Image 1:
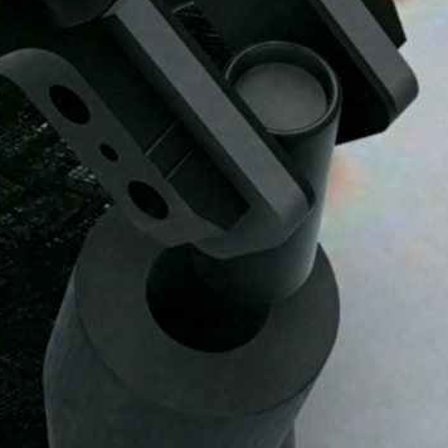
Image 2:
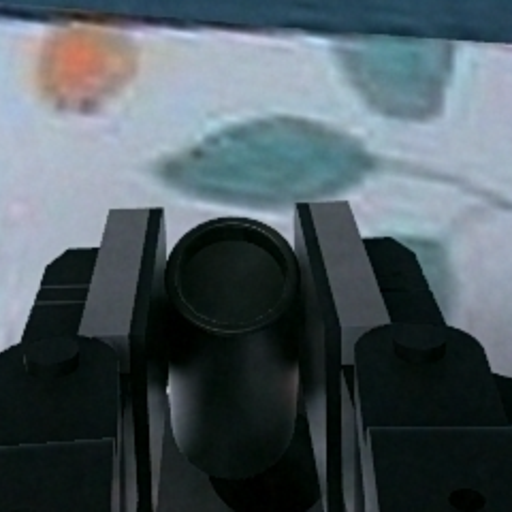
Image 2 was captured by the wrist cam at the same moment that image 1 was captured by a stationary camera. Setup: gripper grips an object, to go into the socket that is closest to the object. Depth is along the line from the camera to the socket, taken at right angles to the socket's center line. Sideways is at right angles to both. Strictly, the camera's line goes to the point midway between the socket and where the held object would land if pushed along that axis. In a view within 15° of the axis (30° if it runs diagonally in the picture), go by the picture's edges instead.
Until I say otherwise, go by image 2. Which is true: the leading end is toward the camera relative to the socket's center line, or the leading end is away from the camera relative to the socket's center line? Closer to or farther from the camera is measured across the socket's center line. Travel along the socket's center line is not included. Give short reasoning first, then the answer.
Image 2: leading end at [233, 418], socket at [269, 461]
Image 1: leading end at [252, 251], socket at [208, 293]
Let g be the gap along the axis, d the offset away from image 2's camera, and s the offset to the right in image 2
s ≈ -5.3 mm
In image 2 it looks 5.3 mm out along the axis: 0.52 g + 0.86 d + 0.02 s = 5.3
In image 1 it looks 7.8 mm out along the axis: 0.47 g - 0.32 d - 0.83 s = 7.8
Solving: g = 8.2 mm, d = 1.4 mm
Answer: away
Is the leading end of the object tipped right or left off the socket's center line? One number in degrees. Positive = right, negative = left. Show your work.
Leading end at [233, 418]
30 mm back along its center line: [232, 312]
If it were straight, that would be at [235, 281]
The difference has a component of 1.6 px left
At about 8.06 px/mm, that's 1.6 / 8.06 = 0.2 mm
Its tail end leans asin(0.2 / 30) = 0° that way
Answer: 0
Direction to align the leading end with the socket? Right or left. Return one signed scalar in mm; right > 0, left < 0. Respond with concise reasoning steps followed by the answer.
Leading end at [233, 418], socket at [269, 461]
Gap along the axis ≈ 8.2 mm
Pushed straight in, it lands at [232, 451]
Its miss has a component of 36.9 px left
Scale that way ≈ 6.93 px/mm
Offset = 36.9 / 6.93 = 5.3 mm
Answer: +5.3
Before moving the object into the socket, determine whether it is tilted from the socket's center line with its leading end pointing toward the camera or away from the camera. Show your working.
If it were straight, the object would be seen about 33° from end-on
It's seen about 24° from end-on
Its tail end leans 33 - 24 = 9° toward the camera, so its leading end points away from the camera
Answer: away
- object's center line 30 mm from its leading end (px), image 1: [273, 129]
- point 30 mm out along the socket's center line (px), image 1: [251, 196]
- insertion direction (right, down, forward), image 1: [-0.19, 0.46, 0.86]
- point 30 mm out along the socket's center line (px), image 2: [276, 332]
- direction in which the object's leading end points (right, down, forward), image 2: [-0.01, 0.69, 0.73]
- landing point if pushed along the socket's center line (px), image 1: [240, 277]
